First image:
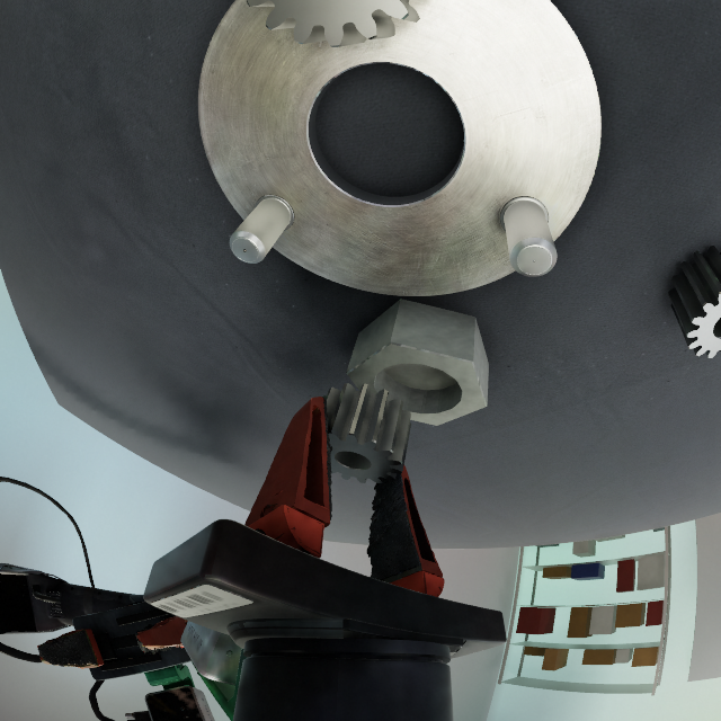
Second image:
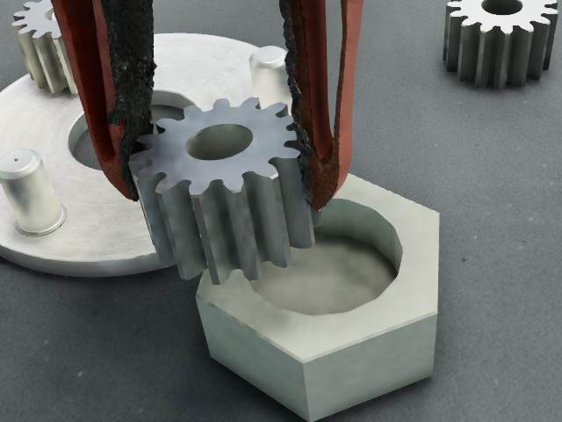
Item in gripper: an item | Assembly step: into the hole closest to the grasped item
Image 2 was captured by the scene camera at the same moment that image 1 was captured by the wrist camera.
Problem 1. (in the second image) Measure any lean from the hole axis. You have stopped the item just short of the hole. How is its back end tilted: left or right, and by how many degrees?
Left, 2°

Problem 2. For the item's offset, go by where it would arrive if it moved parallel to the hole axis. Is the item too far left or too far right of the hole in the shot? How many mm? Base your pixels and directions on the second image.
Left, 20.8 mm

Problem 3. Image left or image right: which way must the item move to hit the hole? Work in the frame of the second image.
Image right

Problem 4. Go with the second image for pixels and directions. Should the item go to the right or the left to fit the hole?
It should go to the right.

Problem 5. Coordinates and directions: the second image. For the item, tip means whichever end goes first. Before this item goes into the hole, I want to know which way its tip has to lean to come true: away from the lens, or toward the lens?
Away from the lens

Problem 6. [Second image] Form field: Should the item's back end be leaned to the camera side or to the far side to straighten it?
The back end should be leaned 7° to the camera side.

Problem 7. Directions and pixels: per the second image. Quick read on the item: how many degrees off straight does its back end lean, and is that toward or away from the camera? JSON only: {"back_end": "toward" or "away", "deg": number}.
{"back_end": "away", "deg": 7}

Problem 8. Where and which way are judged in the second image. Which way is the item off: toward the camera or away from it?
Toward the camera, 5.5 mm.

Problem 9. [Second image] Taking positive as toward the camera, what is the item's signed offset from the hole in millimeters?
+5.5 mm

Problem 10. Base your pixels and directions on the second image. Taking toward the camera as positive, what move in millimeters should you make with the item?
-5.5 mm
